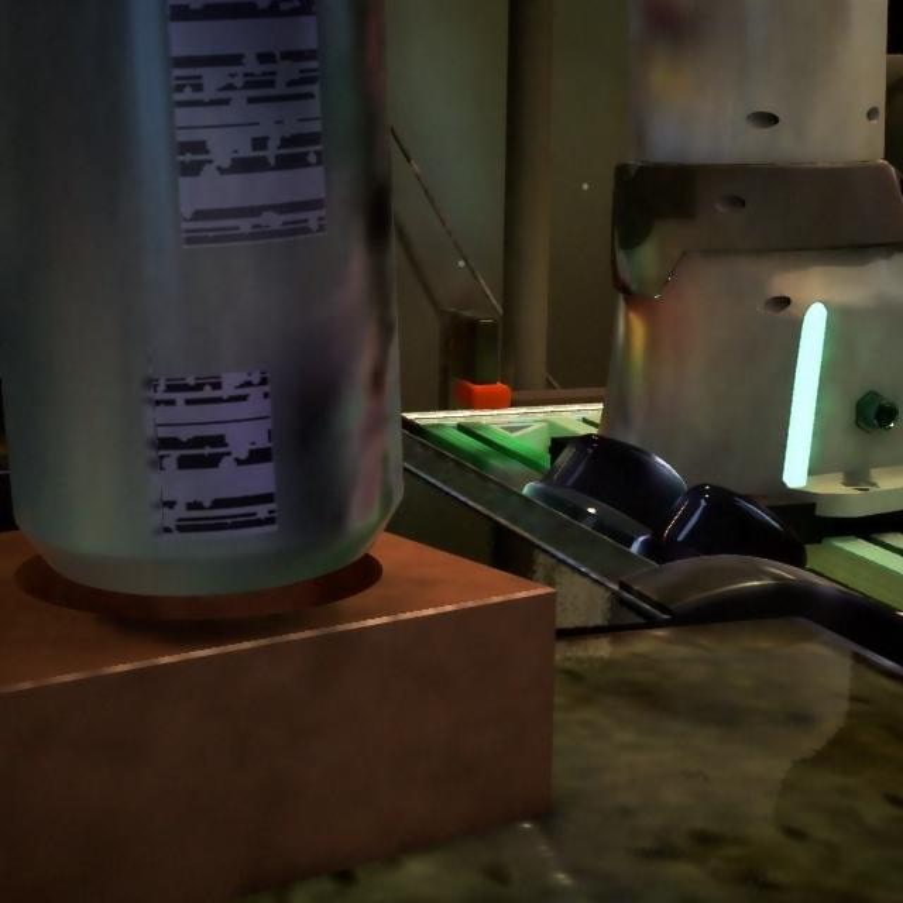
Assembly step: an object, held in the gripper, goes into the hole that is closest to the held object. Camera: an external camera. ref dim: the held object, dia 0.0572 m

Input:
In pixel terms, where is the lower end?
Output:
(214, 542)
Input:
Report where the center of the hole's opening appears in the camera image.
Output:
(200, 569)
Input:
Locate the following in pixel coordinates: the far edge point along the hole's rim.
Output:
(200, 528)
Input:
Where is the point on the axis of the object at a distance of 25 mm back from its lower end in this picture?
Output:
(203, 379)
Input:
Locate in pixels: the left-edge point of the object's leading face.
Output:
(42, 554)
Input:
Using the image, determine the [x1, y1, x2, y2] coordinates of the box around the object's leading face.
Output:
[41, 495, 382, 599]
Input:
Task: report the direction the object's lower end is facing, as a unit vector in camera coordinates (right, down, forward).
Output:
[0.03, 0.97, 0.26]
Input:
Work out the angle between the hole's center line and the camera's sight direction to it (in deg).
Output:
76
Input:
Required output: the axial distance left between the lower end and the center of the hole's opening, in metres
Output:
0.0101
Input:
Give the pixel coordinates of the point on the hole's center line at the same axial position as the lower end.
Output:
(199, 509)
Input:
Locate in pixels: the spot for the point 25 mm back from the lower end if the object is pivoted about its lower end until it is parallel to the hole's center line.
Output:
(212, 377)
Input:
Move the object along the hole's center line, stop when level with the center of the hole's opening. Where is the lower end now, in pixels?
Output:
(214, 608)
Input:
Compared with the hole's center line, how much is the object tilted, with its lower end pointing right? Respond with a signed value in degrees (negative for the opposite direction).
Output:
+3
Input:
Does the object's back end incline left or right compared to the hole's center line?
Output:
left
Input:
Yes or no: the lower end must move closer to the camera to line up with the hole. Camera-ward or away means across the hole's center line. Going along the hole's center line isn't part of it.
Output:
no
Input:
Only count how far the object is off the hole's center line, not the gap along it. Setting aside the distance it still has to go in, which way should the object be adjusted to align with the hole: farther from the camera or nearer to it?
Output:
Farther
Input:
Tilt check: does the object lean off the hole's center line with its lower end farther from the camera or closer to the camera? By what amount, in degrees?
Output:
4° farther
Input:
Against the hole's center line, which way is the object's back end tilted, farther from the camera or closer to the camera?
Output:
closer
